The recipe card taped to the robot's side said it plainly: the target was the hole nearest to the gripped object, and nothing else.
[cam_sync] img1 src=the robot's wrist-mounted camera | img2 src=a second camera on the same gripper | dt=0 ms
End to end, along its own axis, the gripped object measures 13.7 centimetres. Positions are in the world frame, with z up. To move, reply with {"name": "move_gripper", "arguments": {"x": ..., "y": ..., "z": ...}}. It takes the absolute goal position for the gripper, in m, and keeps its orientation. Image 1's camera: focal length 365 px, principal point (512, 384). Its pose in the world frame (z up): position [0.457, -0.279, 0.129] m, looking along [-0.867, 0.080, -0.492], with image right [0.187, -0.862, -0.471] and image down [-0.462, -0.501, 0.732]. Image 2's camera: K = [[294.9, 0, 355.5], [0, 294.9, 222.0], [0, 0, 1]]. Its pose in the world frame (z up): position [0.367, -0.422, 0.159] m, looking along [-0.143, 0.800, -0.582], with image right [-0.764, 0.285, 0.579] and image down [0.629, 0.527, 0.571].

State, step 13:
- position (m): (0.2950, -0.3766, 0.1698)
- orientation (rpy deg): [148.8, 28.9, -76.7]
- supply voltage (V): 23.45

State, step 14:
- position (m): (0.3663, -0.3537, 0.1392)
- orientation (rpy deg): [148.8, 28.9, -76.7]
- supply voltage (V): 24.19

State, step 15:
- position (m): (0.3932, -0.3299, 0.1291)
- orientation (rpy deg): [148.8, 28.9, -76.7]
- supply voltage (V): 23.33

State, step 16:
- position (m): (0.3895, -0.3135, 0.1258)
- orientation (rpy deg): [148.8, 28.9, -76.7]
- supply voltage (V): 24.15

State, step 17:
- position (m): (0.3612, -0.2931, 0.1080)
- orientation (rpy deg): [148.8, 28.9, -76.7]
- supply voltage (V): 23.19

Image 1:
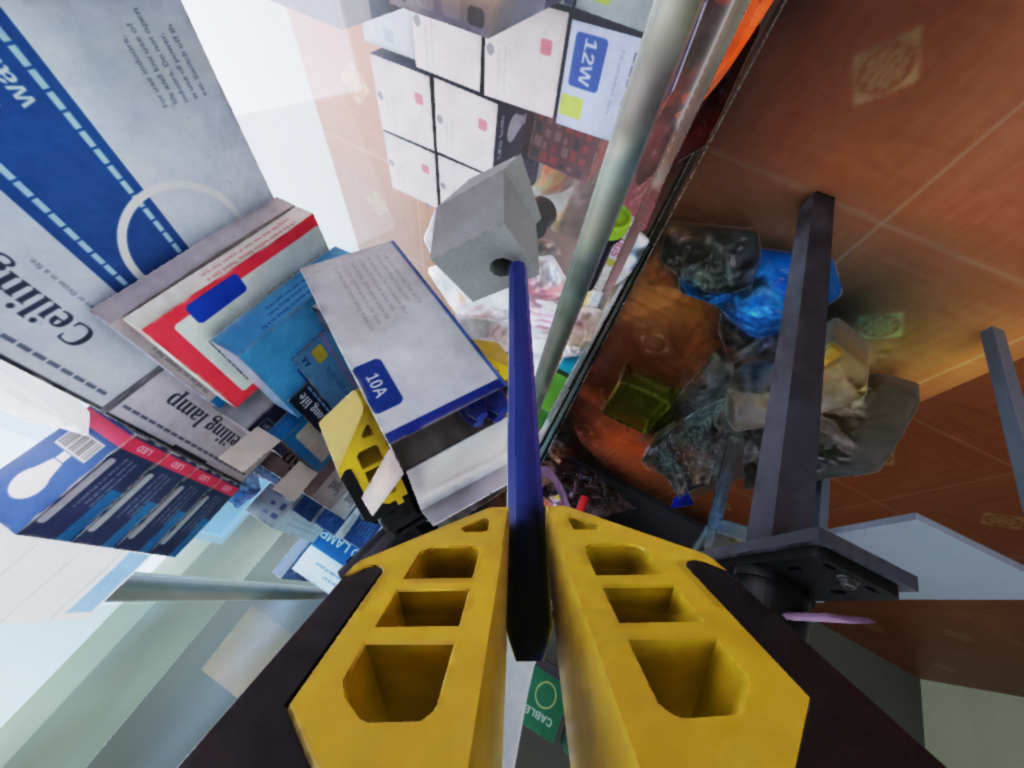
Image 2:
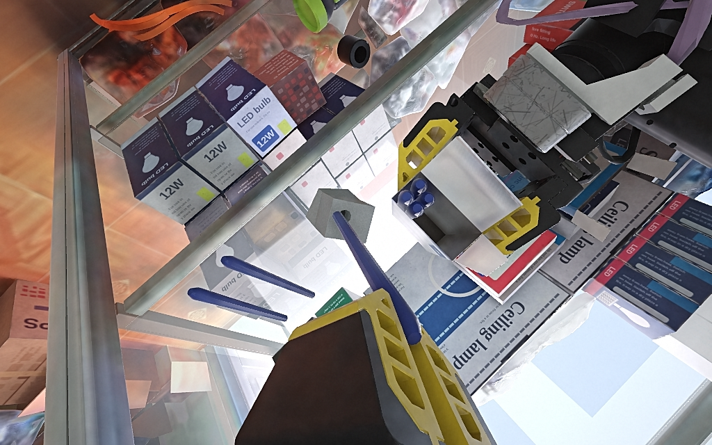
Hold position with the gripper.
{"name": "move_gripper", "arguments": {"x": 0.3612, "y": -0.2931, "z": 0.1080}}

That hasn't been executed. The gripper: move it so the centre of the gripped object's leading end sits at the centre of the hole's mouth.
{"name": "move_gripper", "arguments": {"x": 0.3562, "y": -0.2856, "z": 0.1072}}
